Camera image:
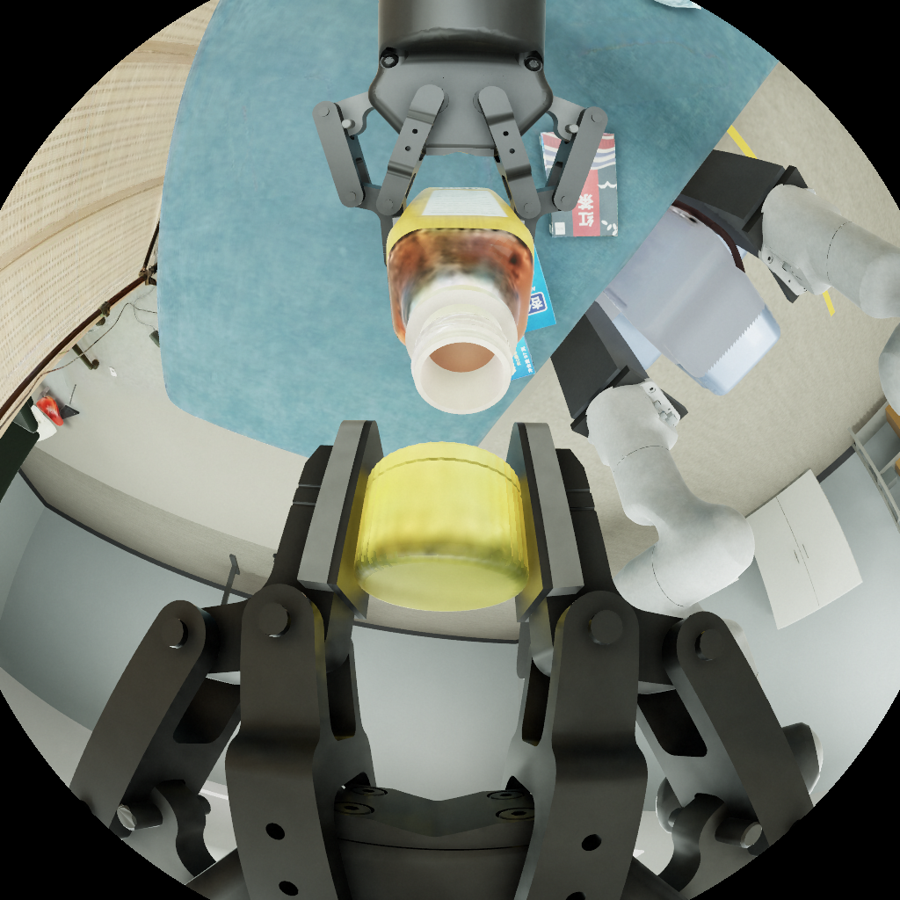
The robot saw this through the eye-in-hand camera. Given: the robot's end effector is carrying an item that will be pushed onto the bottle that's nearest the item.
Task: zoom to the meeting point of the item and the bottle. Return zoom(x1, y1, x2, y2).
zoom(200, 250, 610, 660)
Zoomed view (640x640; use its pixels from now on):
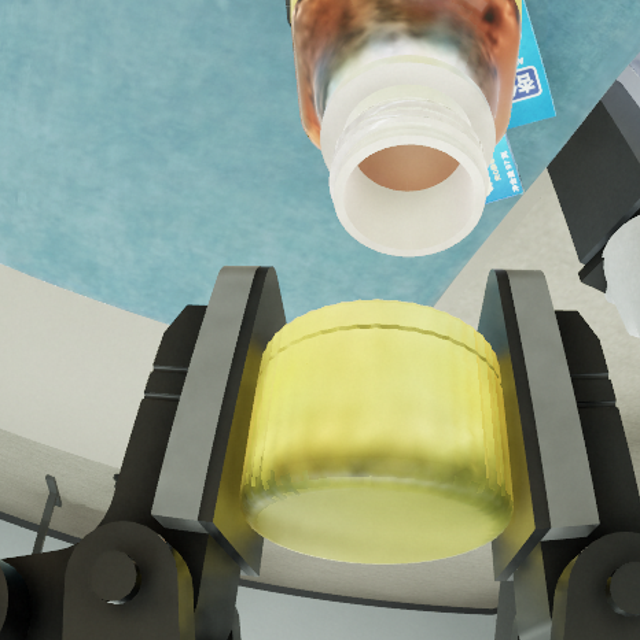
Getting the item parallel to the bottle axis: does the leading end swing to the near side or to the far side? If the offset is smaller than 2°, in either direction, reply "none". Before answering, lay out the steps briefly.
Leading end at [380, 376]
20 mm back along its center line: [375, 522]
If it were straight, that would be at [375, 521]
The difference has a component of 0.5 px to the far side
At about 2.98 px/mm, that's 0.5 / 2.98 = 0.2 mm
Its tail end leans asin(0.2 / 20) = 1° that way, so its leading end points to the near side
Answer: none
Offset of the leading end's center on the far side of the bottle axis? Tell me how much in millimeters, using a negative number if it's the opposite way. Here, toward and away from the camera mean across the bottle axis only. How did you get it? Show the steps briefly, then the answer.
Leading end at [380, 376], bottle at [409, 201]
Gap along the axis ≈ 31.1 mm
Pushed straight on, it lands at [385, 224]
Its miss has a component of 23.9 px to the far side
Scale that way ≈ 4.73 px/mm
Offset = 23.9 / 4.73 = 5.1 mm
Answer: 5.1
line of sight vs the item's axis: 55°
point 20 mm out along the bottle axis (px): [411, 288]
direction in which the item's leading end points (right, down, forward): [0.01, -0.75, 0.66]
